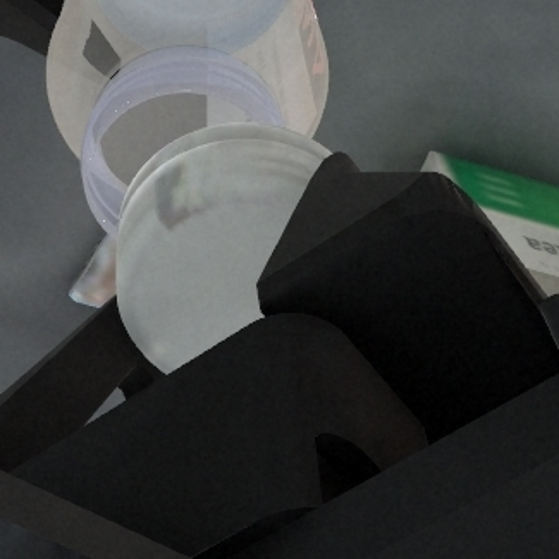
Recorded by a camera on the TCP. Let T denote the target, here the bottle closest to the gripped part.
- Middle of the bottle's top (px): (185, 180)
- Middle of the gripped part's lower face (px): (242, 229)
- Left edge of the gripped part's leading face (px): (118, 231)
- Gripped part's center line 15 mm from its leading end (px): (245, 280)
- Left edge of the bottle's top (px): (81, 182)
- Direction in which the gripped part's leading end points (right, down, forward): [-0.02, -0.41, 0.91]
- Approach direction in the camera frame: [-0.03, -0.41, 0.91]
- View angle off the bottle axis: 29°
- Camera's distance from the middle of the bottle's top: 18.1 cm
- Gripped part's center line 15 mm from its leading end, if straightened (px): (246, 280)
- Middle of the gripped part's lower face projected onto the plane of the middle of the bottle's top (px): (242, 217)
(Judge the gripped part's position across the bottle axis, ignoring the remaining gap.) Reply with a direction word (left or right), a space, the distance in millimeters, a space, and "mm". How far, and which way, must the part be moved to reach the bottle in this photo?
left 10 mm
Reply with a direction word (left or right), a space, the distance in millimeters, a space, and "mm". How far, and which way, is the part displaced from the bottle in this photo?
right 10 mm
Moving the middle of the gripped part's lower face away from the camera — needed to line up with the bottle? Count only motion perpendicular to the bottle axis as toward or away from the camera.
No
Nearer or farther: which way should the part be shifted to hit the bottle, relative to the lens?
Nearer
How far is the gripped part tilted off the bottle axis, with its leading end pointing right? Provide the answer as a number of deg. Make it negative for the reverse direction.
0
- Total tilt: 0°
